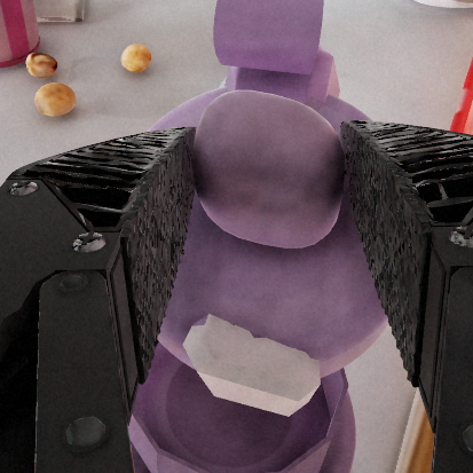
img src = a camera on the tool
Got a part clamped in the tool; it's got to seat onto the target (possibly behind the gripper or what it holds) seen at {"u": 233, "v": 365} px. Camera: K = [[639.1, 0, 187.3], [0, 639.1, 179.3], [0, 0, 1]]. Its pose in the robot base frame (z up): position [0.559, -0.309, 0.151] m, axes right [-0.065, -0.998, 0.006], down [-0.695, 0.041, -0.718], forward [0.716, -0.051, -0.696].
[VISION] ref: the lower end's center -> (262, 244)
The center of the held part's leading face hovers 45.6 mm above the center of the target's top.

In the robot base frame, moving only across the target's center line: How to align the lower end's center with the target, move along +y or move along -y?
+y
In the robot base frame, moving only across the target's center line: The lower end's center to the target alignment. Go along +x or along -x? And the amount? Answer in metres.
-x, 0.0124 m
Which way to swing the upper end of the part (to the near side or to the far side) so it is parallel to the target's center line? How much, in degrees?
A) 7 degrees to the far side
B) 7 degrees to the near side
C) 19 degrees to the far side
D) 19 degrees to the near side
C
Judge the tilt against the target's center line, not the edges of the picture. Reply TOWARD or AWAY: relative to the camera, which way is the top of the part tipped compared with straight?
TOWARD
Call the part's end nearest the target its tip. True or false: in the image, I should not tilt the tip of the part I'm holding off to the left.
False
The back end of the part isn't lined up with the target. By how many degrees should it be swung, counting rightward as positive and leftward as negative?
+5°
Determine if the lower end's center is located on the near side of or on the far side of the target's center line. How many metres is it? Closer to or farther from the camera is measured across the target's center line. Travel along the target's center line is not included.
far side, 0.0138 m
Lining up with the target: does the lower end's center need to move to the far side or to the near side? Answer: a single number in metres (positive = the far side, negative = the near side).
-0.0138
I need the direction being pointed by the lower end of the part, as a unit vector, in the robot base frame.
[0.30, -0.16, -0.94]
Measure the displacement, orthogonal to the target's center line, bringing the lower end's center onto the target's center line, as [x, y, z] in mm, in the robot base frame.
[-12.4, 7.4, 0.0]
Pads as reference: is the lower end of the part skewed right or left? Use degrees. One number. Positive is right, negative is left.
0
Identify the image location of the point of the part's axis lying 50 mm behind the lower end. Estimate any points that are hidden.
(256, 160)
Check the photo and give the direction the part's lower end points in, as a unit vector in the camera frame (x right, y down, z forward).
[0.13, 0.46, 0.88]
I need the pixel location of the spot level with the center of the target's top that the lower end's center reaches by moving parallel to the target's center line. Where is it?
(250, 331)
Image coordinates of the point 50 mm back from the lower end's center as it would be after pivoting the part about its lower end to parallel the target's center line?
(281, 106)
